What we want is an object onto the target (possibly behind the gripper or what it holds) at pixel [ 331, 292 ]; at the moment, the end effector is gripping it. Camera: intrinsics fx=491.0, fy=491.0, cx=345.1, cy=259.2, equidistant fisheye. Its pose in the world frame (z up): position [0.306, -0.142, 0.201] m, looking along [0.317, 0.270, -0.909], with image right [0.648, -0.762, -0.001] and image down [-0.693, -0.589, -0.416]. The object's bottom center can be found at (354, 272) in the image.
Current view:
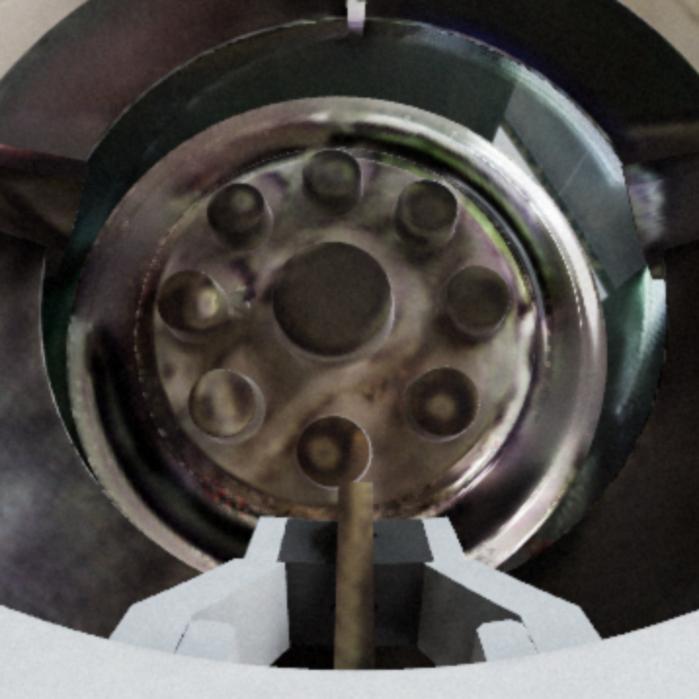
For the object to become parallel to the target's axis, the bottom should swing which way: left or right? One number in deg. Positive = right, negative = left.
0
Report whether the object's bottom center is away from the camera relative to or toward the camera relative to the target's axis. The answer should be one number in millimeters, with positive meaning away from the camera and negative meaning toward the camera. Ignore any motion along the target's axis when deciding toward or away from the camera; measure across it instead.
-3.0
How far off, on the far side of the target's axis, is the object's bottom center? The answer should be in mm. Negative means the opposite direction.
-3.0
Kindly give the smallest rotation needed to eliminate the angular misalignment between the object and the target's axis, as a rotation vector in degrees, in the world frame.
[0, 1, 0]
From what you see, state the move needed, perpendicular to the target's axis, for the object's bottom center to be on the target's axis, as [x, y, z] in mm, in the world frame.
[-2.7, 7.6, 0.0]
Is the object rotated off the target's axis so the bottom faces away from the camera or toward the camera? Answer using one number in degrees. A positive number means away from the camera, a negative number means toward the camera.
0
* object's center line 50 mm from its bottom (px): (356, 177)
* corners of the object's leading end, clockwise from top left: (24, 268), (355, 21), (682, 273), (350, 671)
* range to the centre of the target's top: 16.7 cm
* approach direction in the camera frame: [0.00, 0.42, 0.91]
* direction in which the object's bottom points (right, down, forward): [0.01, 0.41, 0.91]
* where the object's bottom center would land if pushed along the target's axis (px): (353, 300)
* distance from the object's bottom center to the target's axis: 8.1 mm
